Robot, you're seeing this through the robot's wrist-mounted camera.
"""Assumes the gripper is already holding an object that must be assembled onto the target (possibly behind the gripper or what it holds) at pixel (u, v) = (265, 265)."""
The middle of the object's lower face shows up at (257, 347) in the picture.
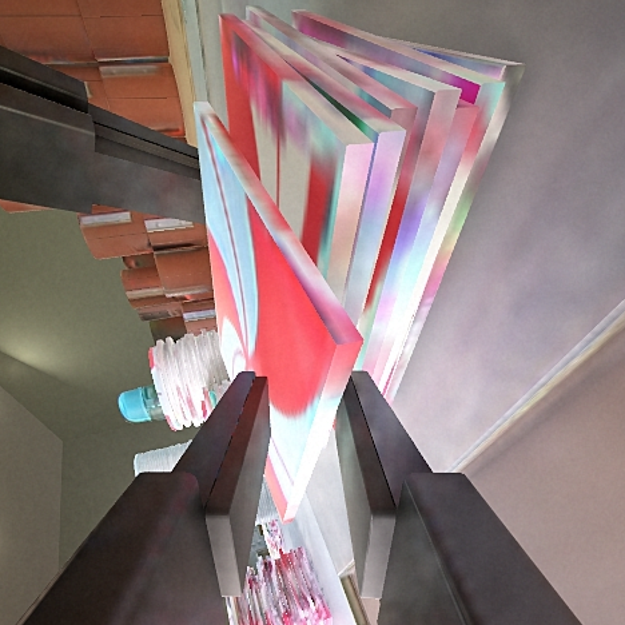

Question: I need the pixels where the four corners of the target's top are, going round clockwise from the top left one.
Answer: (215, 10), (348, 142), (301, 451), (242, 298)
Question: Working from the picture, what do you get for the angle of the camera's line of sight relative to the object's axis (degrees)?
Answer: 77°
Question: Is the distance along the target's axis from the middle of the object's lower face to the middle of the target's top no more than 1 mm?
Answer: no
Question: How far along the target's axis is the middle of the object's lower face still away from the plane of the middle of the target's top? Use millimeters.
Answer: 9.9 mm
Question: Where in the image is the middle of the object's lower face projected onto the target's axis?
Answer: (237, 269)
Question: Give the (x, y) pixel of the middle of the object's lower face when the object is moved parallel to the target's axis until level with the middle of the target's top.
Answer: (284, 342)
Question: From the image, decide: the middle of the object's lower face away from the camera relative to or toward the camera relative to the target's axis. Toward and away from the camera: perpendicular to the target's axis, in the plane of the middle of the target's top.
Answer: toward
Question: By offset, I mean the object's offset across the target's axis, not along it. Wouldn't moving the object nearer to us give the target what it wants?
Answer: No
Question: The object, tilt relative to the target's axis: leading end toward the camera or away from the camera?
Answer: away
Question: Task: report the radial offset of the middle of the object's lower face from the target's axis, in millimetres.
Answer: 28.0 mm
